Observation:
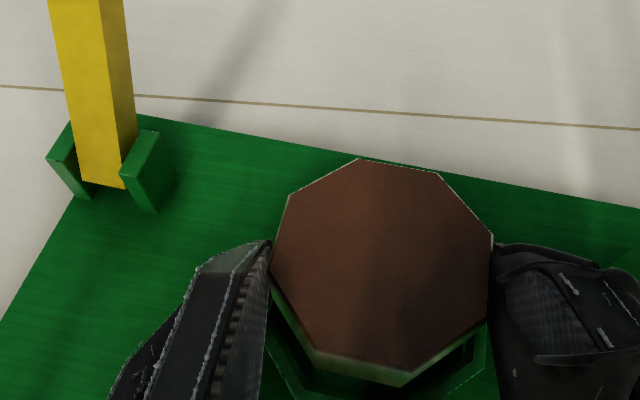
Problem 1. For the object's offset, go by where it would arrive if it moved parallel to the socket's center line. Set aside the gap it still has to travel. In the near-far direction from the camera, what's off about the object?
It's too far from the camera.
